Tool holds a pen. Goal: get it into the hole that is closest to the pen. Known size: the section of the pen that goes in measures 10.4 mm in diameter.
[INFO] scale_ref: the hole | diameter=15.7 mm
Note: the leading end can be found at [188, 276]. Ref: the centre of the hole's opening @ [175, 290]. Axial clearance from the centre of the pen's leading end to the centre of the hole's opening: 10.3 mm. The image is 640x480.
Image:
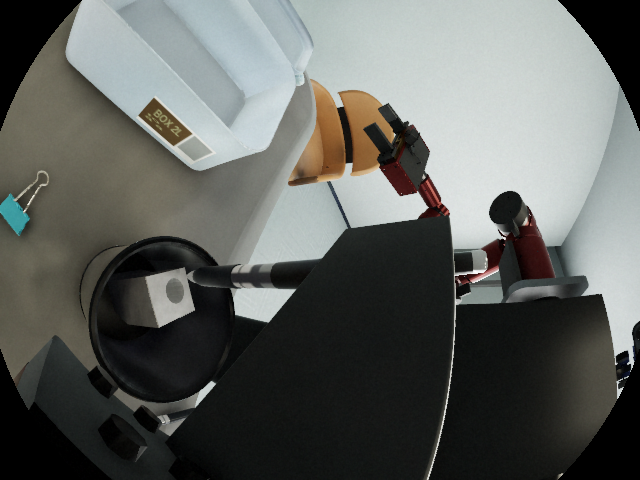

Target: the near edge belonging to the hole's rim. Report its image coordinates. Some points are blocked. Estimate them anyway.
[165, 292]
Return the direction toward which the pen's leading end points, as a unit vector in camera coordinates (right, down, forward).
[-0.85, 0.12, 0.52]
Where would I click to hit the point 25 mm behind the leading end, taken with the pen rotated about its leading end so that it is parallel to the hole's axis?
[219, 272]
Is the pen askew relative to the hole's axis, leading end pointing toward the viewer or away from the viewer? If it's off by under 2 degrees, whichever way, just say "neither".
away
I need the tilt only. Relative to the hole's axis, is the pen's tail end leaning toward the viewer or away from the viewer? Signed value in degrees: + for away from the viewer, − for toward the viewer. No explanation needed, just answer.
-20
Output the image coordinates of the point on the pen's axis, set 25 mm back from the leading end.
[208, 276]
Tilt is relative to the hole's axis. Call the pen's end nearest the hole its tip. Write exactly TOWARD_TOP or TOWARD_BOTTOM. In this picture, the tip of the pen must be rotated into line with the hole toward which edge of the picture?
TOWARD_BOTTOM
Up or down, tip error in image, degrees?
Up 4°
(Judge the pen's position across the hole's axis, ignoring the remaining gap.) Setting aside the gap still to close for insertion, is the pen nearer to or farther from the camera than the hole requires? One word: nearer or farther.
farther
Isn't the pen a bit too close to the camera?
No
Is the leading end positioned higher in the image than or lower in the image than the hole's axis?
higher
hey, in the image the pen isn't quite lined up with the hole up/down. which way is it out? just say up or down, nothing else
up
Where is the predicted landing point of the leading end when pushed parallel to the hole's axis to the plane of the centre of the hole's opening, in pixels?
[177, 277]
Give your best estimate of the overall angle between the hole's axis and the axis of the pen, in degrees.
20
